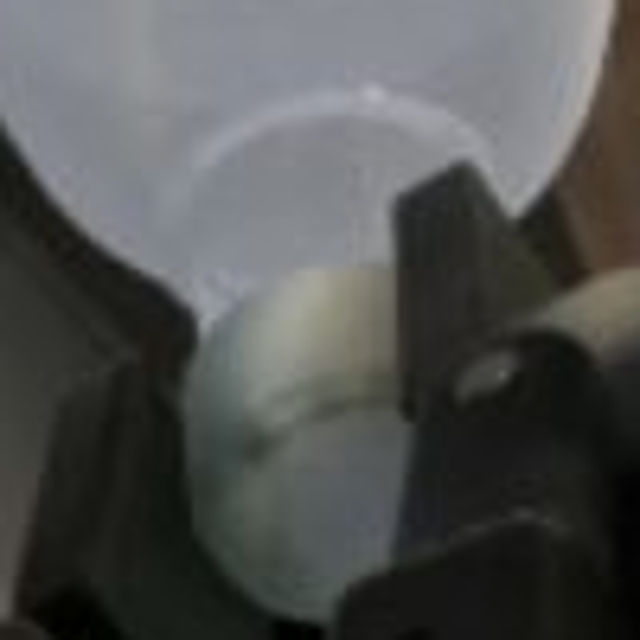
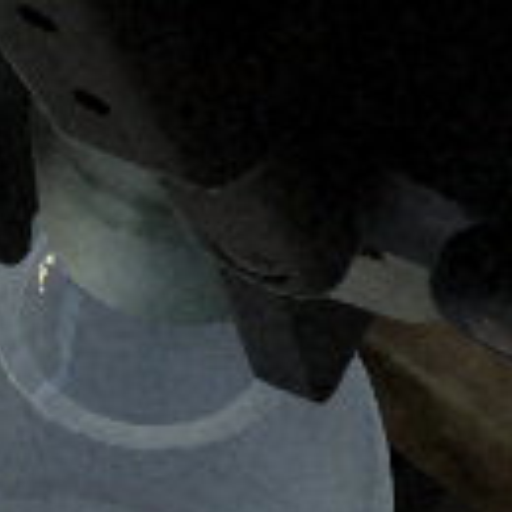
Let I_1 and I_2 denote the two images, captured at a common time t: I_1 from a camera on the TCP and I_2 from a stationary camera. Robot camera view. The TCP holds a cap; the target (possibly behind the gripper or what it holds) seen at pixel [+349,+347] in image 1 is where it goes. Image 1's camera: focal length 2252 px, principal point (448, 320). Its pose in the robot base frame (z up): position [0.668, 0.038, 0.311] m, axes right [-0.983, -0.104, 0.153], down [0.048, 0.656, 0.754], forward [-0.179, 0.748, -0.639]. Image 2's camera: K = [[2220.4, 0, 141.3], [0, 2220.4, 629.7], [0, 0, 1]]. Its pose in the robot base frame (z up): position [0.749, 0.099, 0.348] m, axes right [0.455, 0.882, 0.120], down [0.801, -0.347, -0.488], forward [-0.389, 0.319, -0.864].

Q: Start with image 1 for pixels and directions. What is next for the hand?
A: Tilt the cap's rear end 10 degrees away from the camera, pivoting on its leading end. Shift the cap 1 mm right and 2 mm towards the camera. Then guide it straight on.
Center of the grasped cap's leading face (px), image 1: (350, 393)
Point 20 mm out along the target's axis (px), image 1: (382, 550)
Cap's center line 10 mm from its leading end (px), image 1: (366, 478)
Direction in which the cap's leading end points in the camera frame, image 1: [-0.16, -0.63, 0.76]
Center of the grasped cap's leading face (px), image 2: (191, 195)
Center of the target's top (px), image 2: (165, 223)
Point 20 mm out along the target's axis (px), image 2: (197, 64)
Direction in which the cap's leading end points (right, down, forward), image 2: [0.02, 0.42, 0.91]
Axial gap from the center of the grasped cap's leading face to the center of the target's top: 3 mm
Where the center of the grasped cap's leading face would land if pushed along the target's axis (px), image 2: (186, 217)
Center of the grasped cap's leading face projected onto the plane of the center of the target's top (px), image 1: (345, 364)
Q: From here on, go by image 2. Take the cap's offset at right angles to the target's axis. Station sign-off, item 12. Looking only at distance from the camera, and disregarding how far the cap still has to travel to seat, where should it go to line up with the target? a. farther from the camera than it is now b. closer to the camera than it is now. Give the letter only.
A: b
